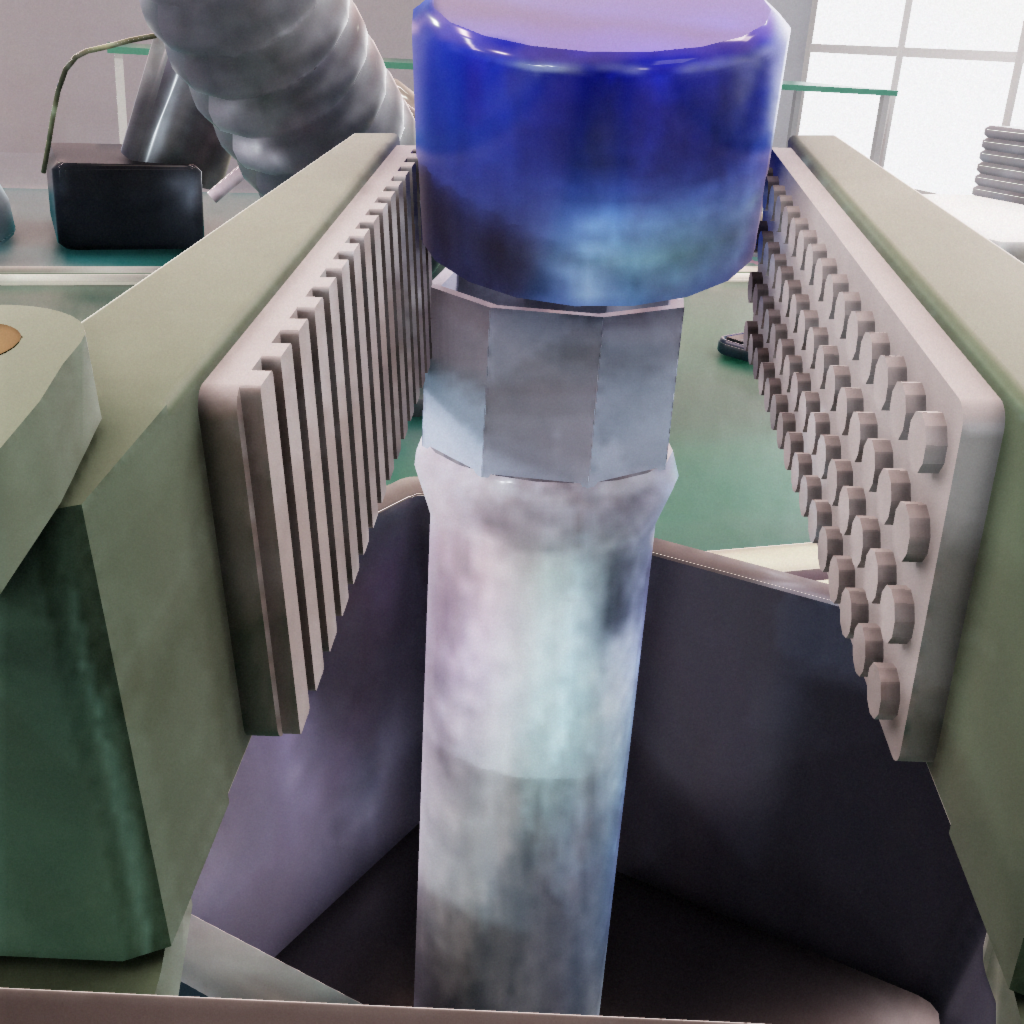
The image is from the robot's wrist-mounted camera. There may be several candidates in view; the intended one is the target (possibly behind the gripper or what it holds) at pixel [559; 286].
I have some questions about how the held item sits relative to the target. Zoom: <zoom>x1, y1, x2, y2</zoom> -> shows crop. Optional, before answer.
<zoom>360, 50, 910, 600</zoom>
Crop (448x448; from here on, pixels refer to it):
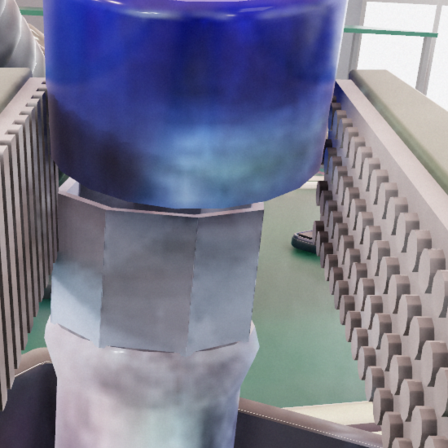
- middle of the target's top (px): (162, 192)
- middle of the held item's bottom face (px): (185, 143)
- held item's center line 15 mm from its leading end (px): (192, 21)
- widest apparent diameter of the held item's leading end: 274 px
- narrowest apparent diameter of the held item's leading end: 117 px
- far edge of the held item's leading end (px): (187, 91)
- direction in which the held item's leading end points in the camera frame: [-0.02, 0.78, 0.62]
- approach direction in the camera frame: [-0.06, 0.92, 0.38]
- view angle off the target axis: 79°
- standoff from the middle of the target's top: 7.2 mm
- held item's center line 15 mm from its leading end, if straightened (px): (195, 15)
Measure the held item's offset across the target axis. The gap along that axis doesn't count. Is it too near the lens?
Yes
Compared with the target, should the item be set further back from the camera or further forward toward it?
Further back
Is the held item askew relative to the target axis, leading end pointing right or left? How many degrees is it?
right, 1°
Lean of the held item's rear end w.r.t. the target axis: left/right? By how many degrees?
left, 1°
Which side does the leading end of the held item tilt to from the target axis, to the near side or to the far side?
far side
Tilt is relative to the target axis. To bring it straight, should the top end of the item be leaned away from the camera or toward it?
Lean it 16 degrees away from the camera.
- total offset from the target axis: 5.5 mm
